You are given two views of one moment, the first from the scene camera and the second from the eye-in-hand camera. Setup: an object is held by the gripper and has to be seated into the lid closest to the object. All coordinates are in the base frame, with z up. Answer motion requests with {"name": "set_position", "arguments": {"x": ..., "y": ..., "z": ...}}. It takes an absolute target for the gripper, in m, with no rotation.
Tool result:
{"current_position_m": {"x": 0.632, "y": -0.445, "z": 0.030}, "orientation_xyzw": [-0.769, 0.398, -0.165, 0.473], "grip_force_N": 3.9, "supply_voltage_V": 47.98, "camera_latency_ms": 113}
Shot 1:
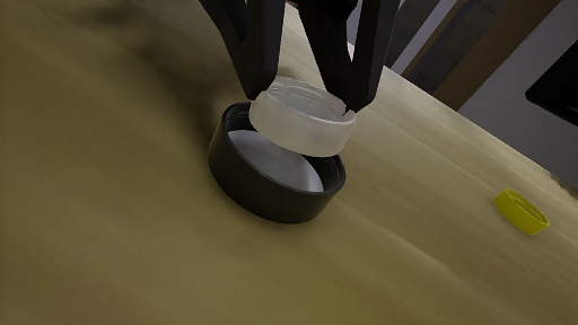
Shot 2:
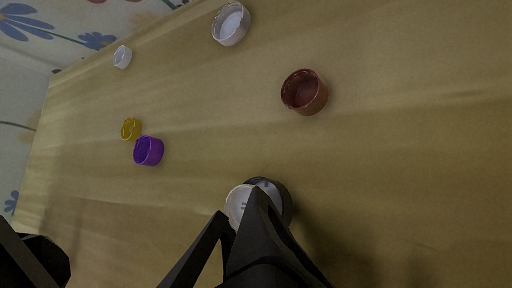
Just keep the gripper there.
{"name": "set_position", "arguments": {"x": 0.632, "y": -0.445, "z": 0.030}}
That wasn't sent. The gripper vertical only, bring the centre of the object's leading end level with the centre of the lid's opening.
{"name": "set_position", "arguments": {"x": 0.632, "y": -0.445, "z": 0.025}}
